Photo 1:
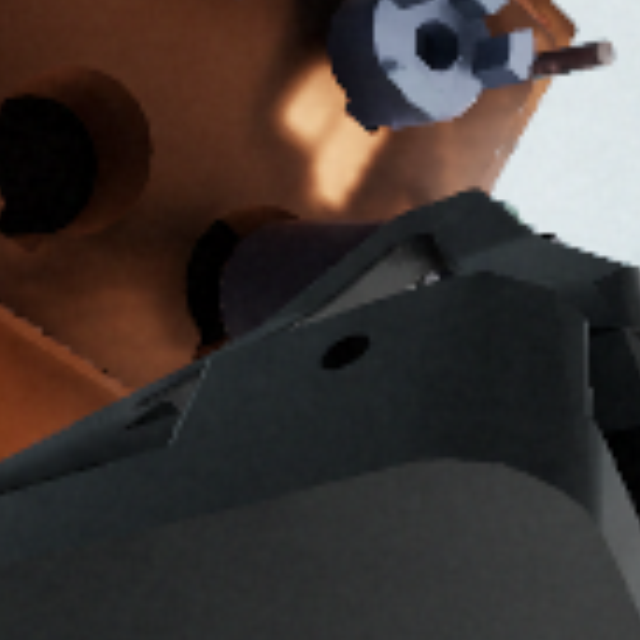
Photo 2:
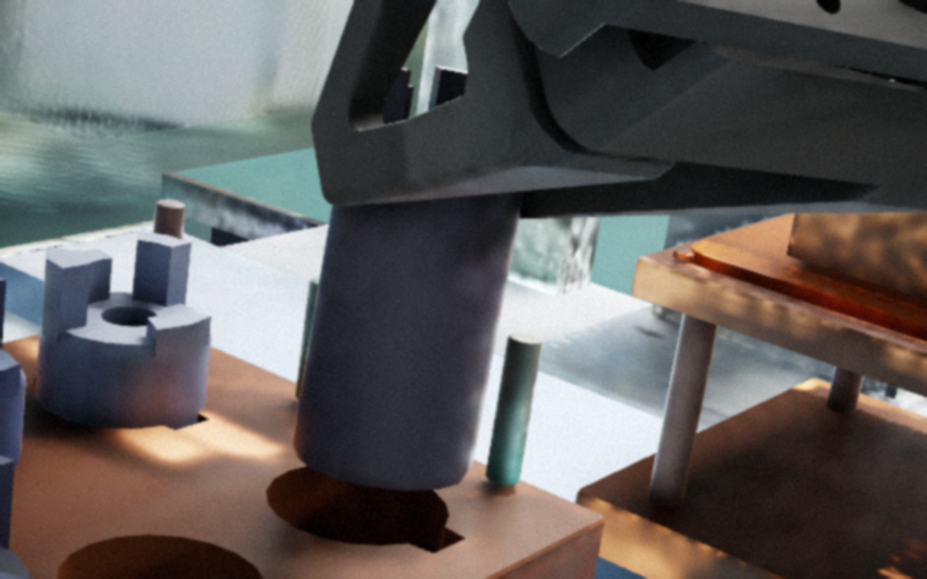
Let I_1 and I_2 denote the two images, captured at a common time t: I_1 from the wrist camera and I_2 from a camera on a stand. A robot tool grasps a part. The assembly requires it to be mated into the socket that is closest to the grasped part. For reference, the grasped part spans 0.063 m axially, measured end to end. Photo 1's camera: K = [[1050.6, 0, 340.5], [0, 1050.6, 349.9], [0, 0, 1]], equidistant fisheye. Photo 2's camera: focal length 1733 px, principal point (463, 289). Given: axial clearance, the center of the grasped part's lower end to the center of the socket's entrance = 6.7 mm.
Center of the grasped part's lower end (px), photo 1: (285, 299)
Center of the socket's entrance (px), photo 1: (256, 296)
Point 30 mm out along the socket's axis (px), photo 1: (335, 303)
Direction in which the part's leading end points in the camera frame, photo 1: [-0.59, -0.11, 0.80]
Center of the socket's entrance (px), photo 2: (369, 506)
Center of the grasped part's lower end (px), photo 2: (378, 461)
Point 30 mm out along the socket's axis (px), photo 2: (393, 330)
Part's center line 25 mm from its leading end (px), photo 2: (405, 310)
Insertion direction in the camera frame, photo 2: [-0.14, 0.94, 0.30]
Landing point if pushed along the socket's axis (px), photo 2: (373, 500)
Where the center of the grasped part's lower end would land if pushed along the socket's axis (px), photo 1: (269, 297)

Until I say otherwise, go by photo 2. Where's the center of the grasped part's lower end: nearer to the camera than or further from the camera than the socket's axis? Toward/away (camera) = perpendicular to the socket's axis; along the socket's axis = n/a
Further

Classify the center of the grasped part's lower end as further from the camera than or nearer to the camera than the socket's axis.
Further

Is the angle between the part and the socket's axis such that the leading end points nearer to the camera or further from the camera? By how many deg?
7° nearer

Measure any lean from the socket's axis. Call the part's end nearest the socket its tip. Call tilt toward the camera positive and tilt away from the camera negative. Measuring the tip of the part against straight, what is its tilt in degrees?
+7°

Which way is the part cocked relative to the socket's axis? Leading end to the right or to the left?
Left

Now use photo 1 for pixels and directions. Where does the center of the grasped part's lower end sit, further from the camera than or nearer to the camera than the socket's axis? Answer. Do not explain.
Further

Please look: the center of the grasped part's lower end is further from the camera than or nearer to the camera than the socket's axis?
Further

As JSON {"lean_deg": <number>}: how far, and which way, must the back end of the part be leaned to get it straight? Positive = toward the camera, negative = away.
{"lean_deg": 7}
